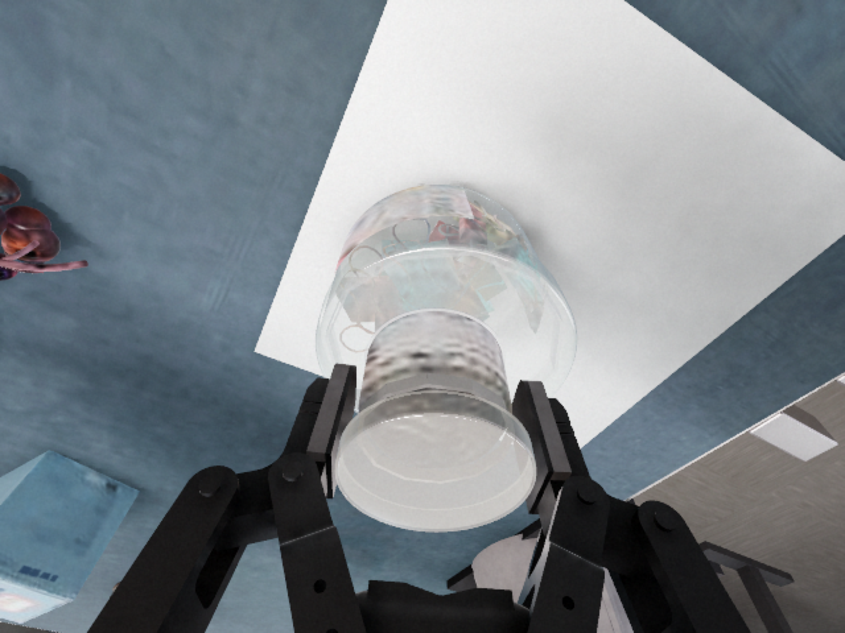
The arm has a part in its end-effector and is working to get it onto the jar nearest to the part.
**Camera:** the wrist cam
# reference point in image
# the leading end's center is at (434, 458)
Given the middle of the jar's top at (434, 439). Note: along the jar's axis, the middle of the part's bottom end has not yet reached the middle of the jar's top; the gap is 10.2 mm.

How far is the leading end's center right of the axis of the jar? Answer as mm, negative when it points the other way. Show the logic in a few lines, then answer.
Leading end at (434, 458), jar at (434, 439)
Gap along the axis ≈ 10.2 mm
Pushed straight on, it lands at (434, 430)
Its miss has a component of 0.0 px left
Scale that way ≈ 3.06 px/mm
Offset = 0.0 / 3.06 = 0.0 mm
Answer: 0.0
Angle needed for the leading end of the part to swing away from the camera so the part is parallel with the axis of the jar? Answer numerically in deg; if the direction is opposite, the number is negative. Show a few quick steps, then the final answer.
If it were straight, the part would be seen about 55° from end-on
It's seen about 54° from end-on
Its tail end leans 55 - 54 = 1° closer to the camera, so its leading end points farther from the camera
Answer: -1
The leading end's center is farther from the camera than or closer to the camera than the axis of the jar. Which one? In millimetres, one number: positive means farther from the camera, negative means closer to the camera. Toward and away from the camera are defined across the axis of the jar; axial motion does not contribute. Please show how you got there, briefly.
Leading end at (434, 458), jar at (434, 439)
Gap along the axis ≈ 10.2 mm
Pushed straight on, it lands at (434, 430)
Its miss has a component of 8.3 px closer to the camera
Scale that way ≈ 1.92 px/mm
Offset = 8.3 / 1.92 = 4.3 mm
Answer: -4.3
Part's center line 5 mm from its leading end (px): (435, 472)
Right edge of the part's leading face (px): (531, 458)
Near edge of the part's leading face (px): (434, 390)
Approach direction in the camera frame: [0.02, -0.61, 0.79]
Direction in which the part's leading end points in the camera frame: [0.02, -0.59, 0.81]
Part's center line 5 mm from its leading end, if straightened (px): (435, 472)
